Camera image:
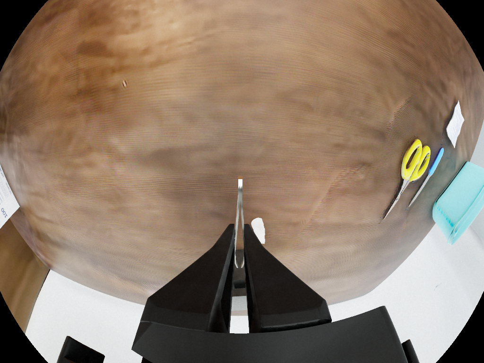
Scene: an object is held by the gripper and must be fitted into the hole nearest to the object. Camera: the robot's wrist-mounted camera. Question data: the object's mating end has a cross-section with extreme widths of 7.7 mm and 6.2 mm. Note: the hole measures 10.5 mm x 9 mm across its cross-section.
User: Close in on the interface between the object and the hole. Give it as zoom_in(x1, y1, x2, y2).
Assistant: zoom_in(200, 220, 300, 320)
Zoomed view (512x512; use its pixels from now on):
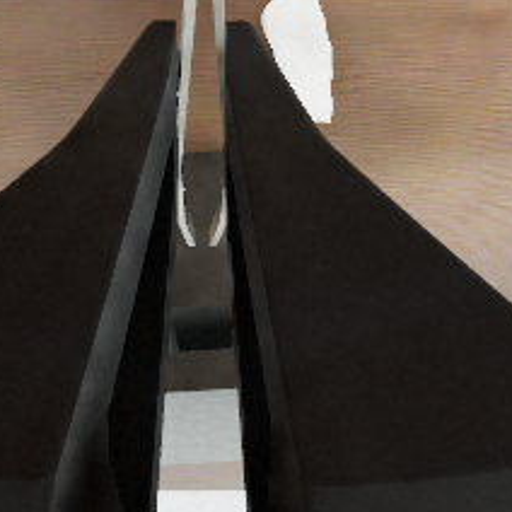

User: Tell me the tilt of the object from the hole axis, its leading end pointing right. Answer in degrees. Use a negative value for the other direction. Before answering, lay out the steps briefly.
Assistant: Leading end at [202, 238]
50 mm back along its center line: [203, 23]
If it were straight, that would be at [179, 16]
The difference has a component of 23.0 px right
At about 8.84 px/mm, that's 23.0 / 8.84 = 2.6 mm
Its rear end leans asin(2.6 / 50) = 3° that way, so its leading end points left
Answer: -3

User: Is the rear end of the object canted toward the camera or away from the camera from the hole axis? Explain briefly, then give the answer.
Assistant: Leading end at [202, 238]
50 mm back along its center line: [203, 23]
If it were straight, that would be at [179, 16]
The difference has a component of 8.3 px toward the camera
At about 6.33 px/mm, that's 8.3 / 6.33 = 1.3 mm
Its rear end leans asin(1.3 / 50) = 1° that way, so its leading end points away from the camera
Answer: toward

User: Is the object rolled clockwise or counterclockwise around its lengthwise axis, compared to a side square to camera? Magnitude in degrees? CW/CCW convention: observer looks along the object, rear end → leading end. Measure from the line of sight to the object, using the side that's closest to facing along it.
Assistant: counterclockwise, 1°

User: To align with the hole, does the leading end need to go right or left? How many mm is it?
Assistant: left, 1.9 mm

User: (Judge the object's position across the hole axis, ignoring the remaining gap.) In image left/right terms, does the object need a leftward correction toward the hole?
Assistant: Yes

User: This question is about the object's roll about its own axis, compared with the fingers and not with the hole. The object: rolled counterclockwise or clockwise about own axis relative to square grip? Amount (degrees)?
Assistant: counterclockwise, 1°

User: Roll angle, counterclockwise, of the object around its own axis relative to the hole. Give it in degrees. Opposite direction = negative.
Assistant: -2

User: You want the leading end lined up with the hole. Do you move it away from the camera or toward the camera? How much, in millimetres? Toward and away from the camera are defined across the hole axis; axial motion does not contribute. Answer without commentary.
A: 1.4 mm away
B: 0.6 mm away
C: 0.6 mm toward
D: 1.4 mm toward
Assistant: D

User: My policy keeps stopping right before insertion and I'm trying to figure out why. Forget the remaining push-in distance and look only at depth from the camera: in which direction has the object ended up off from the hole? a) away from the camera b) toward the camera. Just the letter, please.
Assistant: a
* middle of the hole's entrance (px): [201, 327]
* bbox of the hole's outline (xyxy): [170, 303, 233, 352]
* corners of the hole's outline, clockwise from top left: [170, 307], [229, 303], [233, 348], [172, 352]
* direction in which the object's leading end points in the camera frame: [-0.01, 0.83, 0.56]
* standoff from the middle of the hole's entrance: 29.9 mm
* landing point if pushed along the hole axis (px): [211, 319]
